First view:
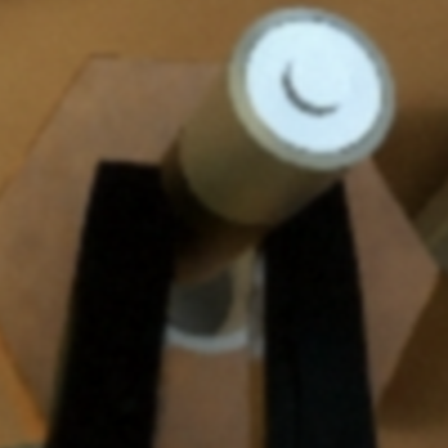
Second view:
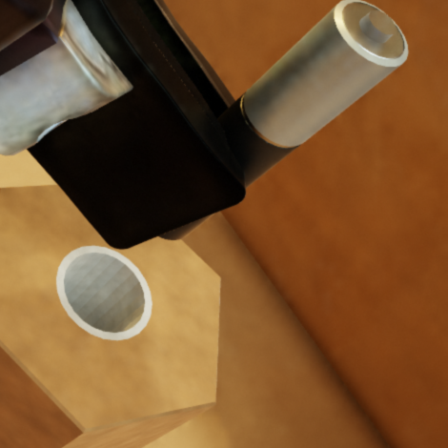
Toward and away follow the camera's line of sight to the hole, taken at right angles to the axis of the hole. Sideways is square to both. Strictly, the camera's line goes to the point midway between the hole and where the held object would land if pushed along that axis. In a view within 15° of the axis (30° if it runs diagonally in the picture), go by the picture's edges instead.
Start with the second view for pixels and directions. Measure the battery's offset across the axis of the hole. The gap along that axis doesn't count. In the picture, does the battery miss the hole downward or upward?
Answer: It misses upward in the picture.
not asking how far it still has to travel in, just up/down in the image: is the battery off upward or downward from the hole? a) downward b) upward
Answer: b
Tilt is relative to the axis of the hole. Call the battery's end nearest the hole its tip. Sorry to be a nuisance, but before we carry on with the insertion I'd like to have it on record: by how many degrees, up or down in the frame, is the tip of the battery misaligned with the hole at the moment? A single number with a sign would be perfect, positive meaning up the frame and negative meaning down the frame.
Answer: +3°
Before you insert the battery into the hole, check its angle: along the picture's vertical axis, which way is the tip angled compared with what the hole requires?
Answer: Up
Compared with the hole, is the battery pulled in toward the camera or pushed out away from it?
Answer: Pushed out
